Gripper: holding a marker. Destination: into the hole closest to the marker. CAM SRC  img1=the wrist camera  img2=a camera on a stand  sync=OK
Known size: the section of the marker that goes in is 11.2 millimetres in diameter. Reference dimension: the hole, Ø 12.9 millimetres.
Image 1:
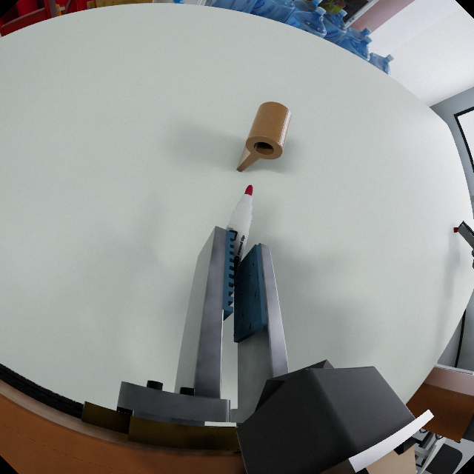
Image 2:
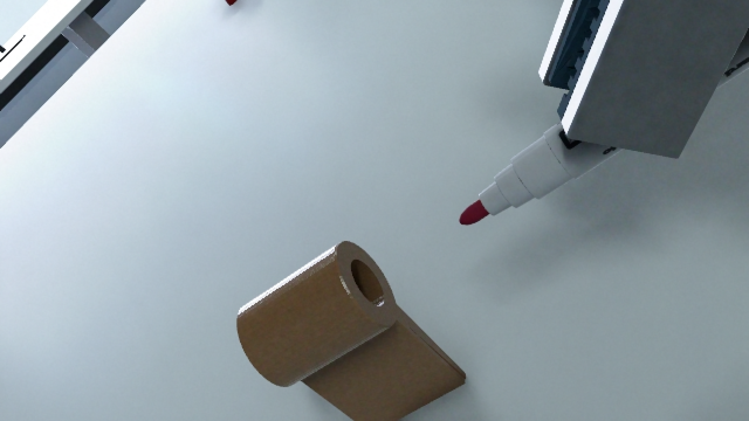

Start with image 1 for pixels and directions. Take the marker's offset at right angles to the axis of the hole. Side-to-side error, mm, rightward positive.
-1 mm
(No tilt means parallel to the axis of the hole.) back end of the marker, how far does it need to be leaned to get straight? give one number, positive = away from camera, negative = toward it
+2°
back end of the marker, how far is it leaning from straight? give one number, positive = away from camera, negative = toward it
-2°
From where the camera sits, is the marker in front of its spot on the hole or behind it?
in front
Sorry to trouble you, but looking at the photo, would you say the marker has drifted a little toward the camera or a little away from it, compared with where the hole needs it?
toward
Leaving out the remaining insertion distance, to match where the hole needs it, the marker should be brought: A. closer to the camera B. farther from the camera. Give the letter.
B
